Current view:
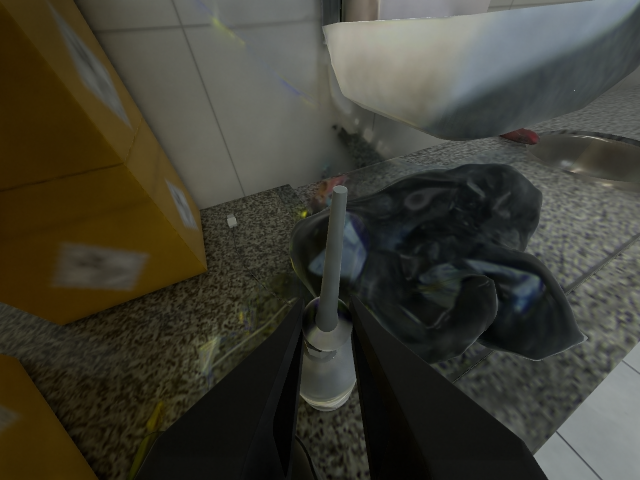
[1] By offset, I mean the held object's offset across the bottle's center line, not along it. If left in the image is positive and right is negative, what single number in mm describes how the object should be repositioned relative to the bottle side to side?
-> +5.1 mm

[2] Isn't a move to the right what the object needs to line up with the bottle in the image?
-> No

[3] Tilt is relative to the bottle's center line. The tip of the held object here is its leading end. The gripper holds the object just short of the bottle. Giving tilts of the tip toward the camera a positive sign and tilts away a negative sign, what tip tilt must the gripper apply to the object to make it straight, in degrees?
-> +14°
